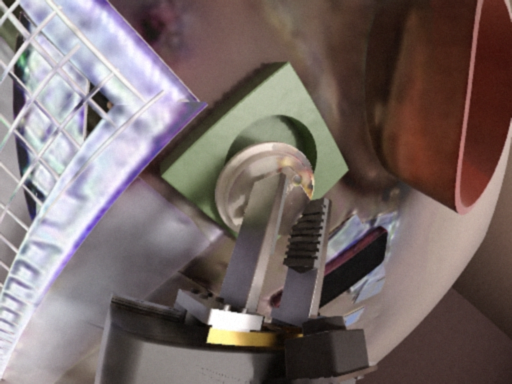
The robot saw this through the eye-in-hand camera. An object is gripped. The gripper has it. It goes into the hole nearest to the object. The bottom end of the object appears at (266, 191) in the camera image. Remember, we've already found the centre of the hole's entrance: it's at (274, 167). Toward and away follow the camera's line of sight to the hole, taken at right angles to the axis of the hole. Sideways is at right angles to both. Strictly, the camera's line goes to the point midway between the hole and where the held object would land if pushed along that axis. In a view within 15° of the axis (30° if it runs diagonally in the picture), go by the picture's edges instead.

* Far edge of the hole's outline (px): (302, 193)
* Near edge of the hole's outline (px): (238, 134)
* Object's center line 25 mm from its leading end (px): (281, 209)
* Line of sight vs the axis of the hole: 35°
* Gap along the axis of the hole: 7 mm
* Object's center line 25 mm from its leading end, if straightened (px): (284, 209)

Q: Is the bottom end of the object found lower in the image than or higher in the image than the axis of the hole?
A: Lower

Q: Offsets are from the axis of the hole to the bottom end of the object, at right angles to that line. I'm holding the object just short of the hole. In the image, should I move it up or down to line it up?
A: up

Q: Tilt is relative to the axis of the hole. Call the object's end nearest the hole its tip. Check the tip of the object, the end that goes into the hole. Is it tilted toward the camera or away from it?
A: Away from it
